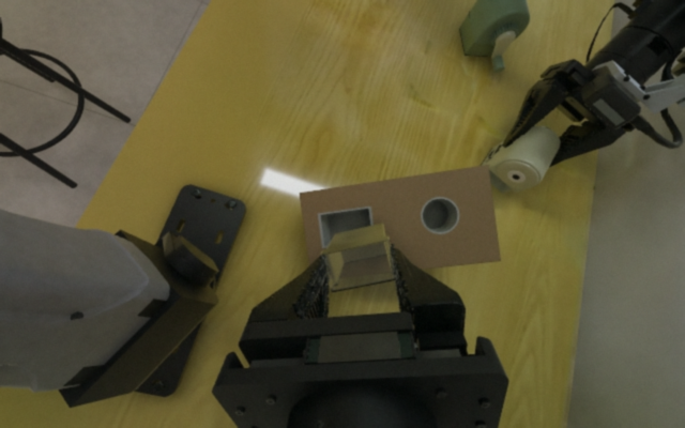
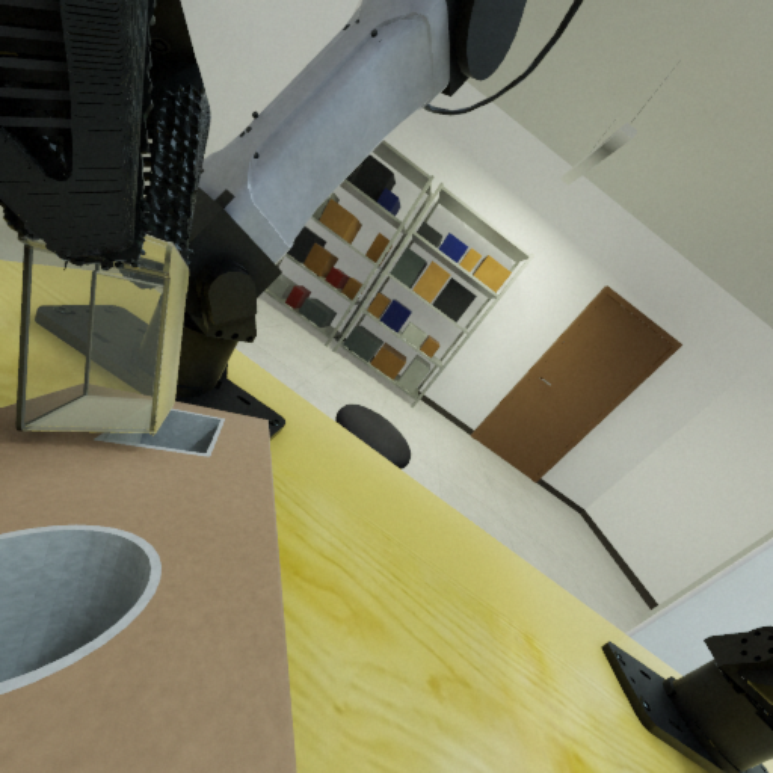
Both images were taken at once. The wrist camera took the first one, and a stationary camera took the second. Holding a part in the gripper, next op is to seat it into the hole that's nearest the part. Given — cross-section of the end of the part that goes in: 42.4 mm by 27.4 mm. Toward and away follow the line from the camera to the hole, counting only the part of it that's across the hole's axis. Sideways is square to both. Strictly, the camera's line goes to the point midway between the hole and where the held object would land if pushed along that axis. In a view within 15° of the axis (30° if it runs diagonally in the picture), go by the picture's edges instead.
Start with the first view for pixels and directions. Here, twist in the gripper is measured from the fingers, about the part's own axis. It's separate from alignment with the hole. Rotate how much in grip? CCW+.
-7°

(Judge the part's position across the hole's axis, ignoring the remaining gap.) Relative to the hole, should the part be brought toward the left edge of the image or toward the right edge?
It should be brought toward the left edge.

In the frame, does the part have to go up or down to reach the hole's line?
It has to go up in the frame.

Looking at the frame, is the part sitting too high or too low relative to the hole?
Too low

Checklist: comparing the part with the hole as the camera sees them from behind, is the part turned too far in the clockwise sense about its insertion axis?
No

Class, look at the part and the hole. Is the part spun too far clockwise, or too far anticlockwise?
anticlockwise

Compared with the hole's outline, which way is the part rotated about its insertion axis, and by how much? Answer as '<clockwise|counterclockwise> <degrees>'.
counterclockwise 6

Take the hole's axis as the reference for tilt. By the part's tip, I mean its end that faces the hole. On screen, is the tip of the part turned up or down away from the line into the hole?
up

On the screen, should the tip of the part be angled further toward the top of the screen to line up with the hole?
No
